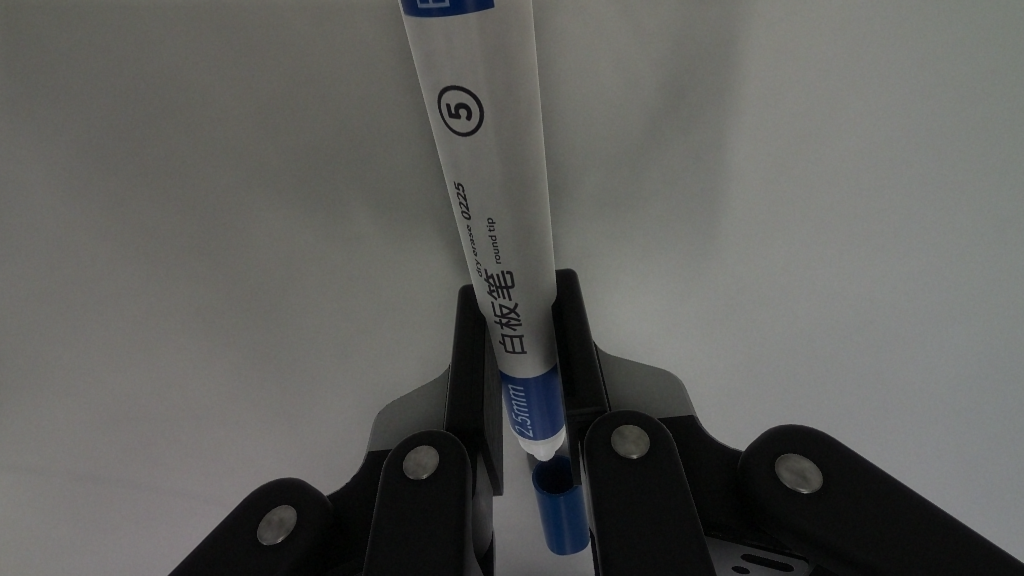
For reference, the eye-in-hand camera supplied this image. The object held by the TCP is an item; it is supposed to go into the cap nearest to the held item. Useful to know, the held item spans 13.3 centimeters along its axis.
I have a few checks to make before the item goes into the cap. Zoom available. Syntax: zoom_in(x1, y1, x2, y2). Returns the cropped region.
zoom_in(450, 346, 680, 576)
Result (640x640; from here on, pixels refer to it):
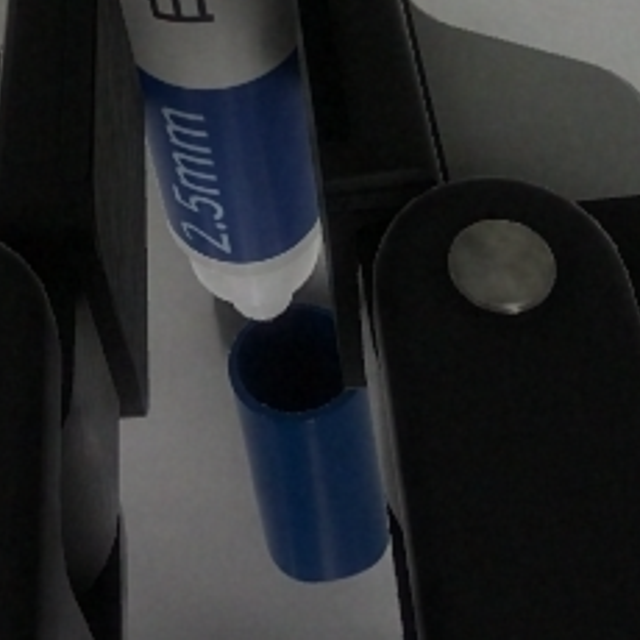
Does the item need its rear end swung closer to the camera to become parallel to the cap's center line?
No
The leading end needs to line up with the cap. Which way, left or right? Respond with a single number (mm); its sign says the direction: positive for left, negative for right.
-2.4
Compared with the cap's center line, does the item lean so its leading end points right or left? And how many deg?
Left, 1°
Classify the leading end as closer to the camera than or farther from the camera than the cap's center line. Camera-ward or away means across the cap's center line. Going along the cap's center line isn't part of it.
Closer
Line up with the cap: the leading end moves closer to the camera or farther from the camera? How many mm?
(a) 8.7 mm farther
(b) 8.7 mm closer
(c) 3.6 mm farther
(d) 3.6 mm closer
c
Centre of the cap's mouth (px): (295, 358)
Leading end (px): (265, 314)
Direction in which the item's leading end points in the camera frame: [0.13, 0.71, 0.69]
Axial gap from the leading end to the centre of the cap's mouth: 12.9 mm
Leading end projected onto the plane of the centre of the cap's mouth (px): (280, 389)
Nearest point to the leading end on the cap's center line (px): (282, 283)
